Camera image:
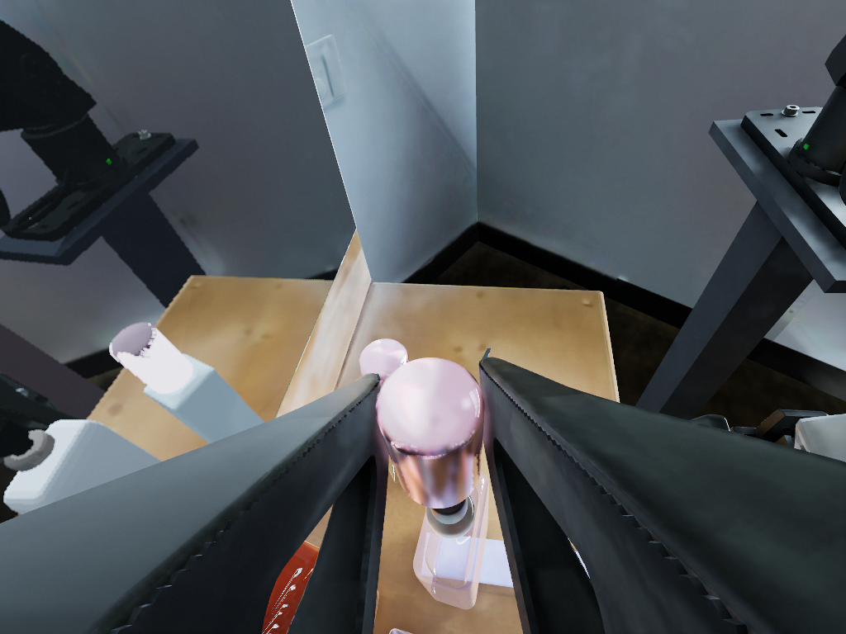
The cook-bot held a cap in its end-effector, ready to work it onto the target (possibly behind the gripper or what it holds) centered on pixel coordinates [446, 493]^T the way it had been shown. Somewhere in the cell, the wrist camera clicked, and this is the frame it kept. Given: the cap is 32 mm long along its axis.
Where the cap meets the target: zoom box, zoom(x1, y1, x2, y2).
zoom(300, 340, 560, 600)
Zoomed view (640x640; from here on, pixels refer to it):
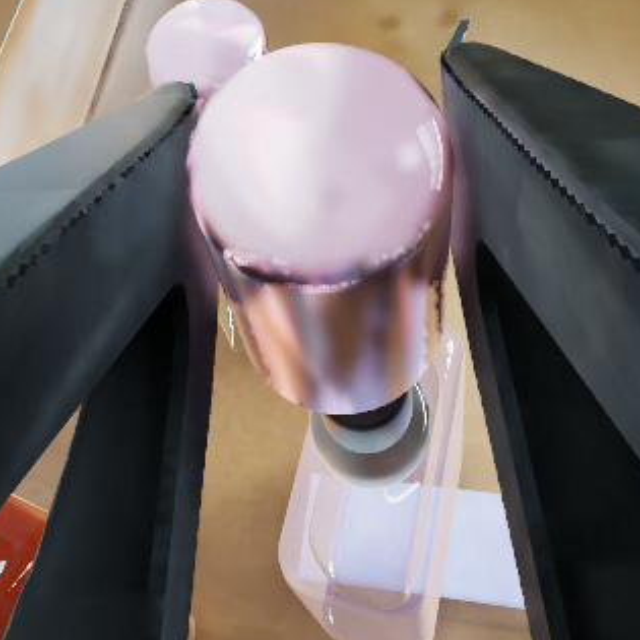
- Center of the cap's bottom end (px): (341,306)
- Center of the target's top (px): (360,378)
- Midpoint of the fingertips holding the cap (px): (325,126)
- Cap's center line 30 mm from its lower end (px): (317,148)
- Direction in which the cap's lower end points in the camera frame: [0.08, 0.64, 0.76]

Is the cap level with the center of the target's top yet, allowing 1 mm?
No
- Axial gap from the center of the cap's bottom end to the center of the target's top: 31 mm
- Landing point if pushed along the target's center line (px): (362,405)
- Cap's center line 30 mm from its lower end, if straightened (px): (307,146)

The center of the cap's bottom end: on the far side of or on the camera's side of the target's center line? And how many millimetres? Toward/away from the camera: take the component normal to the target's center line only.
Camera's side, 3 mm

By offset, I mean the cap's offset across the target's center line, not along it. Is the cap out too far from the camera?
No

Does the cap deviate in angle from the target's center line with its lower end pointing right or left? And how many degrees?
Left, 1 degree
